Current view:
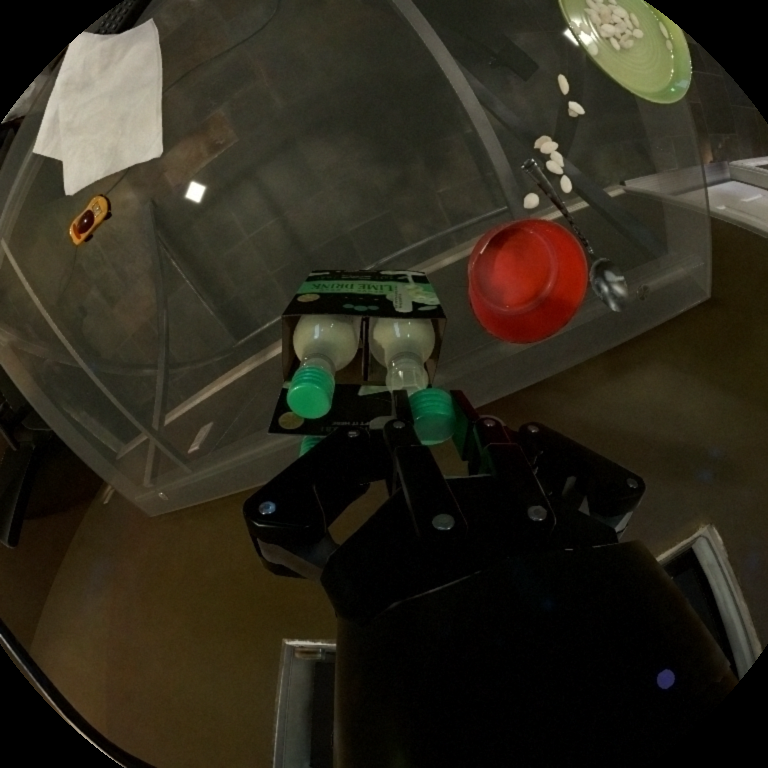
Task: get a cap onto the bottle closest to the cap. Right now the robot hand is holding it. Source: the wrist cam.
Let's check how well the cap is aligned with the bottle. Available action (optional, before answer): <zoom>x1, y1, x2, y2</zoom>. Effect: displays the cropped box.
<zoom>330, 340, 470, 480</zoom>
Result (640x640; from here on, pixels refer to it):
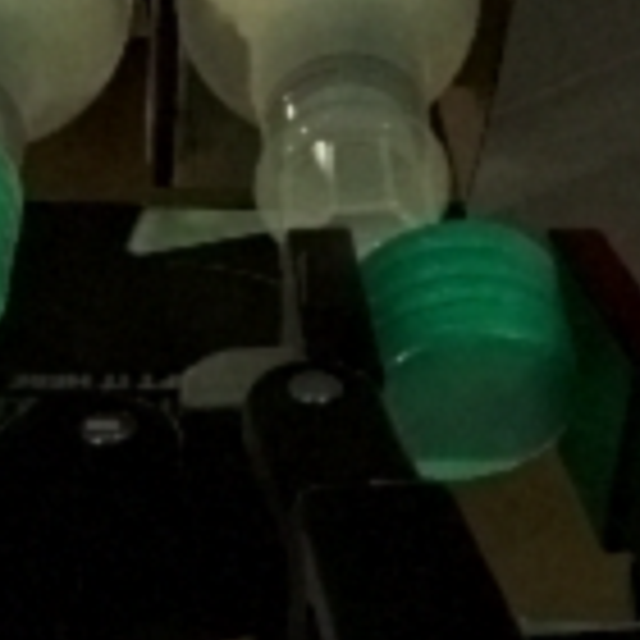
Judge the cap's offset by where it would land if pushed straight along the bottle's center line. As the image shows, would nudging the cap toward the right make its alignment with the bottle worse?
Yes
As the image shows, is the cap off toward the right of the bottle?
Yes
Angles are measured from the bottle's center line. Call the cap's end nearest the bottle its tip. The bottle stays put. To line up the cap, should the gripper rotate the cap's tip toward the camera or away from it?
Rotate the tip 6.0° away from the camera.
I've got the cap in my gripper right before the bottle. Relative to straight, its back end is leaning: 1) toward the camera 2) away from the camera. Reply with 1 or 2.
2
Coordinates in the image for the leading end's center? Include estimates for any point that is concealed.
[449, 296]
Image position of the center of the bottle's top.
[362, 266]
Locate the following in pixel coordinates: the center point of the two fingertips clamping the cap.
[441, 301]
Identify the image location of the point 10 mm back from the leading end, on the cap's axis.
[459, 361]
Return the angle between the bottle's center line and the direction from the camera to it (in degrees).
39.1°
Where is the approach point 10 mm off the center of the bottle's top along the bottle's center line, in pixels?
[369, 321]
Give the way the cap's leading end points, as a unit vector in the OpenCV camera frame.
[-0.02, -0.67, 0.74]
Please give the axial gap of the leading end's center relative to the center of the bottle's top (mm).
8 mm
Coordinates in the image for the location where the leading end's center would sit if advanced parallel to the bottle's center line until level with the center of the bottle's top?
[440, 251]
